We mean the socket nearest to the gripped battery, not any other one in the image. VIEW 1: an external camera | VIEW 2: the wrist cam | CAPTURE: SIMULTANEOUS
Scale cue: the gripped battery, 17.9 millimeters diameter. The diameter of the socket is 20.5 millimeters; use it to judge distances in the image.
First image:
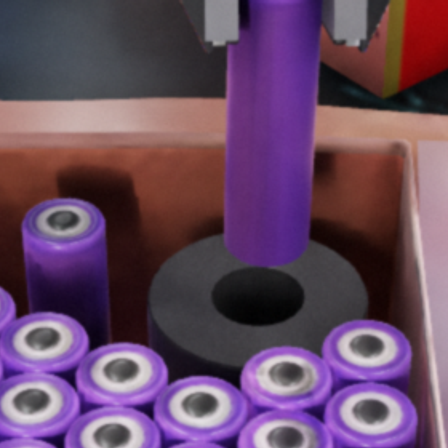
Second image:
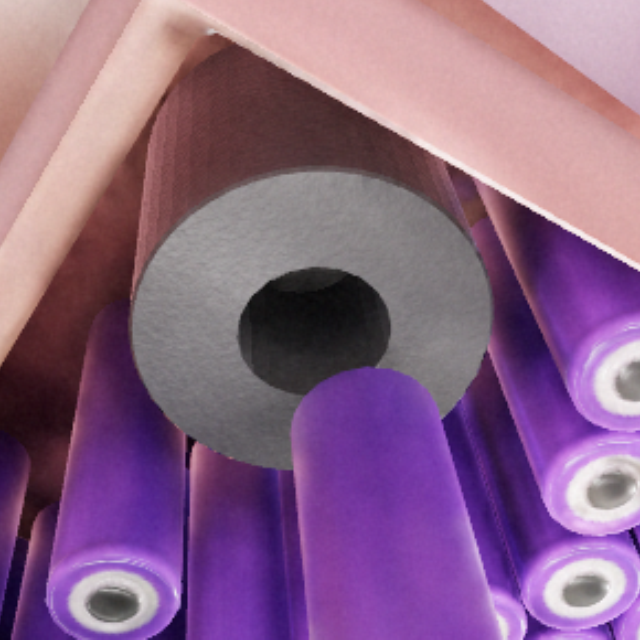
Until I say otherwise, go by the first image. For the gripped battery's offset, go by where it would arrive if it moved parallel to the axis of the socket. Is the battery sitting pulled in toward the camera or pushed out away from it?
Pulled in toward the camera, 4.5 mm.
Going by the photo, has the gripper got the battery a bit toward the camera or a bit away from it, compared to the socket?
A bit toward the camera, 4.5 mm.
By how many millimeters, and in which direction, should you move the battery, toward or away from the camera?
4.5 mm away from the camera
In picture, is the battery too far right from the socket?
Yes
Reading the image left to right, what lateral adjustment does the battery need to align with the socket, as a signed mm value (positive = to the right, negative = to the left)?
-1.5 mm
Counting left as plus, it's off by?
-1.5 mm
